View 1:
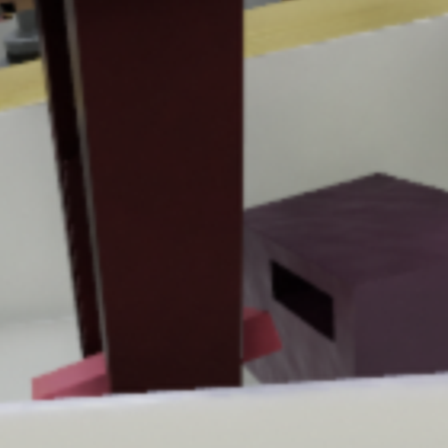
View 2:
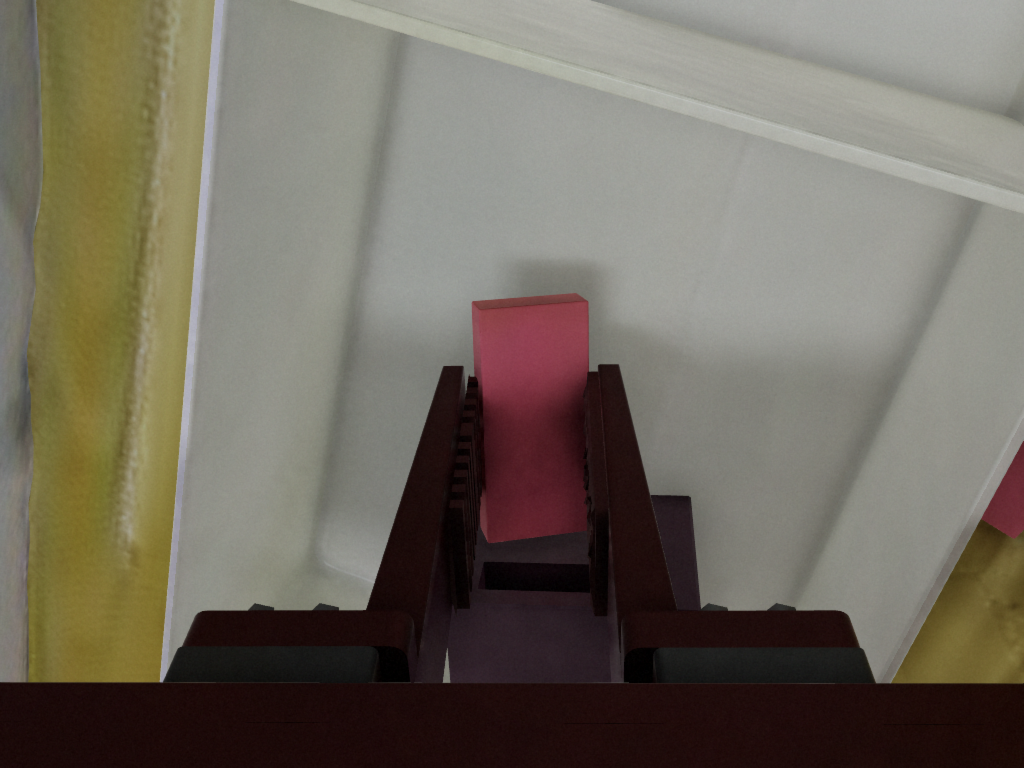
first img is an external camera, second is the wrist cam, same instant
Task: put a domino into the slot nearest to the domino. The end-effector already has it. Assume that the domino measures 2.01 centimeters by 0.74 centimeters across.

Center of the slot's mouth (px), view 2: (536, 576)
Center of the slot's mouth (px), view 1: (300, 298)
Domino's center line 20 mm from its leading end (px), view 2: (532, 432)
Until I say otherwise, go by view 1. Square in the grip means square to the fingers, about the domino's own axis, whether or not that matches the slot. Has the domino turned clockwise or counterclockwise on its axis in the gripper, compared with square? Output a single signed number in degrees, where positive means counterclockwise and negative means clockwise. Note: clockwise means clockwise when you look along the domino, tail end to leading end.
15.6
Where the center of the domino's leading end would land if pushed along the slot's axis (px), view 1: (301, 312)
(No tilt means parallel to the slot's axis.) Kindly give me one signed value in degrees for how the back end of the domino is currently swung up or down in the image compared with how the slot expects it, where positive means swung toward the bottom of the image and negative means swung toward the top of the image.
+6.2°
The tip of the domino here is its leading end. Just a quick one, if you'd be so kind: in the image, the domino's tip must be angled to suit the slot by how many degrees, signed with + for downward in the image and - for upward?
+6.2°
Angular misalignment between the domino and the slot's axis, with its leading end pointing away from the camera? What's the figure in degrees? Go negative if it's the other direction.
-3.7
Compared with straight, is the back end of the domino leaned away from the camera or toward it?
Away from the camera
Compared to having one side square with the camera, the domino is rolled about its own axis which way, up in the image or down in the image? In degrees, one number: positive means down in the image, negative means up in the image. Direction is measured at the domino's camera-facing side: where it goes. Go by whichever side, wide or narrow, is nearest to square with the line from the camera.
13.1
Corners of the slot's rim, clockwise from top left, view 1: (269, 258), (333, 297), (334, 343), (272, 298)
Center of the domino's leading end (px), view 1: (255, 324)
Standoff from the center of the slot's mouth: 8.9 mm
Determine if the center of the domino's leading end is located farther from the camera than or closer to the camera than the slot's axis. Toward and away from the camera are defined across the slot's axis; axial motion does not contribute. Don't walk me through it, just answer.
Farther
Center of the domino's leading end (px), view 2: (534, 529)
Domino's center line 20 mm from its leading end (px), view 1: (156, 360)
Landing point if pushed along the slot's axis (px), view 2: (536, 567)
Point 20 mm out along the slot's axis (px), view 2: (533, 487)
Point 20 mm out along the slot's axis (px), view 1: (196, 324)
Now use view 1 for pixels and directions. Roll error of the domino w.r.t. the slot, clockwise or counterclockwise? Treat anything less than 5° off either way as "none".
Counterclockwise
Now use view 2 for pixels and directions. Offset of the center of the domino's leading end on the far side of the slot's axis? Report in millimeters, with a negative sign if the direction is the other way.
3.0
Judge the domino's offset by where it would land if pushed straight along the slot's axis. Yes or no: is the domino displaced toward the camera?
No
